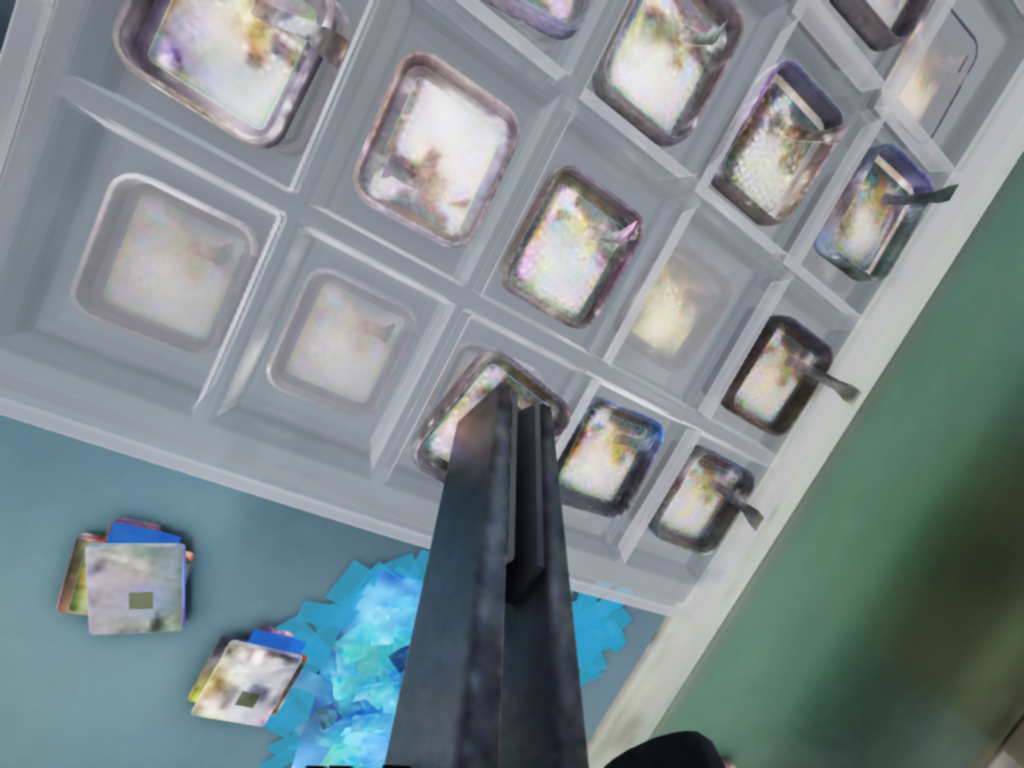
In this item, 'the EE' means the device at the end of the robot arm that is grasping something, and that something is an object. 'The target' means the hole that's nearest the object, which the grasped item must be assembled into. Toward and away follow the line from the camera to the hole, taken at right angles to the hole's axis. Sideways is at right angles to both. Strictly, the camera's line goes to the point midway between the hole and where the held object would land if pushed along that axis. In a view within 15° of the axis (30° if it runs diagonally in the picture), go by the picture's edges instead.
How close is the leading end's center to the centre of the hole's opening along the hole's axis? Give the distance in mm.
3 mm
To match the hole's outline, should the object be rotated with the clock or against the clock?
against
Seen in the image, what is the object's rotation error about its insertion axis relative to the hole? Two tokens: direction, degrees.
clockwise 11
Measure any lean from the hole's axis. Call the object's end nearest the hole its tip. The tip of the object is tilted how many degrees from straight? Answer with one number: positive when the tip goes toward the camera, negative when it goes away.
+6°
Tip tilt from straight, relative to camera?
6° toward the camera.
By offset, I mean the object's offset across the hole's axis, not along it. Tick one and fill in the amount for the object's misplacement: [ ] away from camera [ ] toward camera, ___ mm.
Toward camera, 3 mm
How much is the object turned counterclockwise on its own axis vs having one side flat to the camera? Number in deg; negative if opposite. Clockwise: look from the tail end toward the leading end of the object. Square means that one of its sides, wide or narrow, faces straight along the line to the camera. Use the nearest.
22
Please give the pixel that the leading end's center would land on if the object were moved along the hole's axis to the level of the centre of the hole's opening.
[487, 421]
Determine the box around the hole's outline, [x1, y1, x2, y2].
[384, 310, 593, 526]
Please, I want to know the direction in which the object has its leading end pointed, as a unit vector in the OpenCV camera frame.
[-0.30, -0.33, 0.90]
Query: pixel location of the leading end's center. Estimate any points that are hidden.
[488, 424]
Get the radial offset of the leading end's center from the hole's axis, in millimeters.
3
